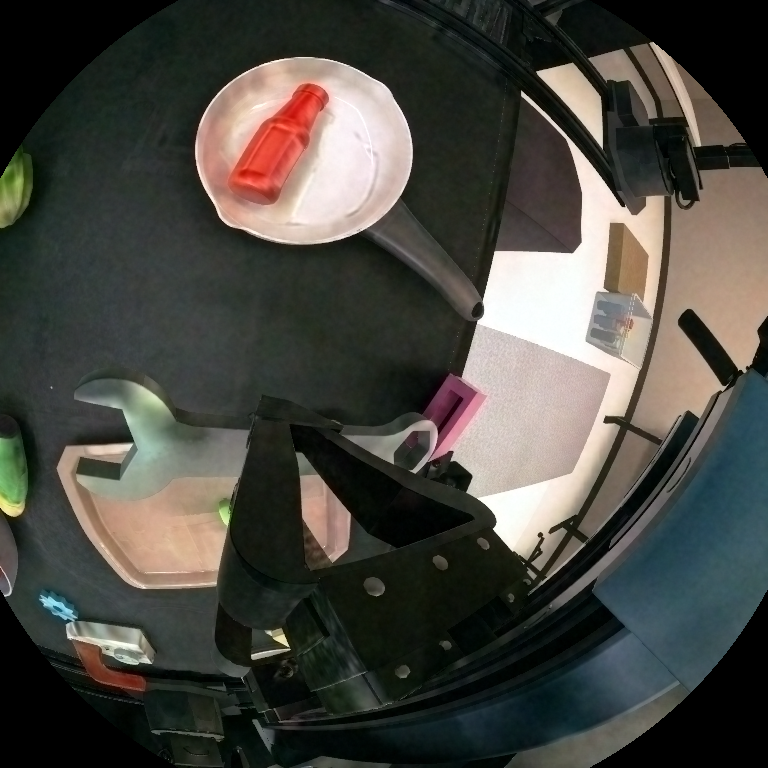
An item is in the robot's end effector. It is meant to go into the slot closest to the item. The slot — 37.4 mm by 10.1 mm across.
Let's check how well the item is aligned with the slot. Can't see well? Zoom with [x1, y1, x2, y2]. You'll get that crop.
[140, 280, 520, 660]
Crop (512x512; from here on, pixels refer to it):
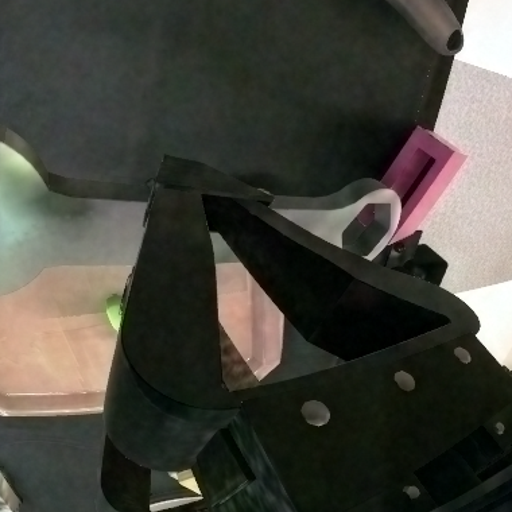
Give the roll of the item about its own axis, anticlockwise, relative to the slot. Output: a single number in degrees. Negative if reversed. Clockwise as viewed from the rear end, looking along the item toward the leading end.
+10
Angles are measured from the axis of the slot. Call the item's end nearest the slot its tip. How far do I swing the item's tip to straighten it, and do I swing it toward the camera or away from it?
16°, away from the camera
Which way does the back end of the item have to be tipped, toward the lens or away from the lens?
Toward the lens
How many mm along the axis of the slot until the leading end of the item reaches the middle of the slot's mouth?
14.9 mm
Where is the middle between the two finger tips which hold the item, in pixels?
(158, 207)
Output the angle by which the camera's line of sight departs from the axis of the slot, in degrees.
17
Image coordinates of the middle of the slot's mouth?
(404, 187)
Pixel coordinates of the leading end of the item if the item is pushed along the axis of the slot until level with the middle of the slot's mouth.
(398, 220)
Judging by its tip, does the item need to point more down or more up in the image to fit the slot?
up
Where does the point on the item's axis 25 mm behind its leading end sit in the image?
(348, 225)
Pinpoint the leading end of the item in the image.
(388, 224)
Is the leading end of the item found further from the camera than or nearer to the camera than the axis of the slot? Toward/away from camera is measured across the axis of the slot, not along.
Further
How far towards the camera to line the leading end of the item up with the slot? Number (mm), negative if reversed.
+5.7
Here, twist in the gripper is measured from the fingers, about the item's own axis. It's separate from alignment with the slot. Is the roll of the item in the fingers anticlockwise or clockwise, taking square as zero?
Anticlockwise
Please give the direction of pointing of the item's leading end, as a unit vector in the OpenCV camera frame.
[0.71, 0.13, 0.69]
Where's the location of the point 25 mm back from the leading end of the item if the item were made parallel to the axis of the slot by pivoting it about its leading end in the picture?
(365, 231)
